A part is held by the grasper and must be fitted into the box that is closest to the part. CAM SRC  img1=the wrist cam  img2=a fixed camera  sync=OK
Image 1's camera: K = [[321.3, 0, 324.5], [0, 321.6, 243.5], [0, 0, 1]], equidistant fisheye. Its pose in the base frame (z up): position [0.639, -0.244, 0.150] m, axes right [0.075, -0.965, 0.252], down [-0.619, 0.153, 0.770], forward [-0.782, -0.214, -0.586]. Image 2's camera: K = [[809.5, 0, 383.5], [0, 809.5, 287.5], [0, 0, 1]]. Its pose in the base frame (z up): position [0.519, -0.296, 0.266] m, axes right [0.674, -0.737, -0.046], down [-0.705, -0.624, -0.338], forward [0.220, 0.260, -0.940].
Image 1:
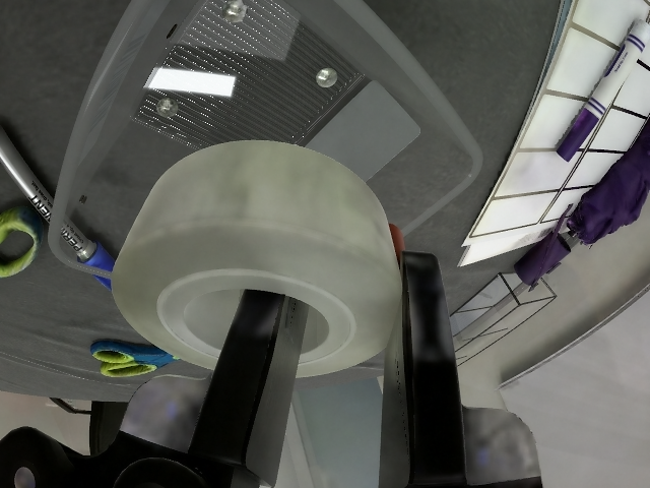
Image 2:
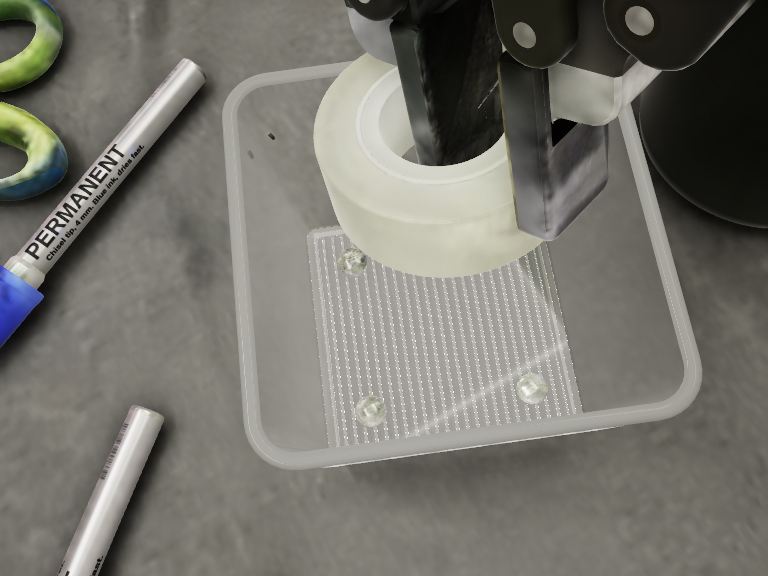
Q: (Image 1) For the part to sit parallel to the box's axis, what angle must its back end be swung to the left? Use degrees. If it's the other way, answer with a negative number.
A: -13
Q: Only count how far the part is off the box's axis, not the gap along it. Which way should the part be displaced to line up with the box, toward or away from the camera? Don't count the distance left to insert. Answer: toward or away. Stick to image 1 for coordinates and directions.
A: away
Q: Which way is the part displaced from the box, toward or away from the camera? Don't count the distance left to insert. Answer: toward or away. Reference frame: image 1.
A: toward
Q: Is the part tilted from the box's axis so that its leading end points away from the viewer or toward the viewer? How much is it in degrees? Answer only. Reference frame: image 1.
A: Away, 6°
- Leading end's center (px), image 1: (269, 249)
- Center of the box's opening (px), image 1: (265, 206)
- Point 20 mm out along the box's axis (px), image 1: (278, 270)
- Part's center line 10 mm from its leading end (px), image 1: (265, 288)
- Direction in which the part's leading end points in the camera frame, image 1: [-0.03, -0.73, 0.68]
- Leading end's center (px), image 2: (456, 178)
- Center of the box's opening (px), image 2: (445, 229)
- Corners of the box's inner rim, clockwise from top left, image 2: (232, 87), (599, 36), (696, 398), (262, 458)
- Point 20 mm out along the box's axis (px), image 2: (447, 191)
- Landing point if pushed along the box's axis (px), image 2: (453, 213)
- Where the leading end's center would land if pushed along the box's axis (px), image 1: (259, 193)
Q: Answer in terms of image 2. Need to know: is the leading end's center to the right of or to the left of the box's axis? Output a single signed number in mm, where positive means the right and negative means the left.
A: 2
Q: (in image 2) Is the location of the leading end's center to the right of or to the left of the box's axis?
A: Right
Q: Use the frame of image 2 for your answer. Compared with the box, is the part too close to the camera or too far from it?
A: Too far
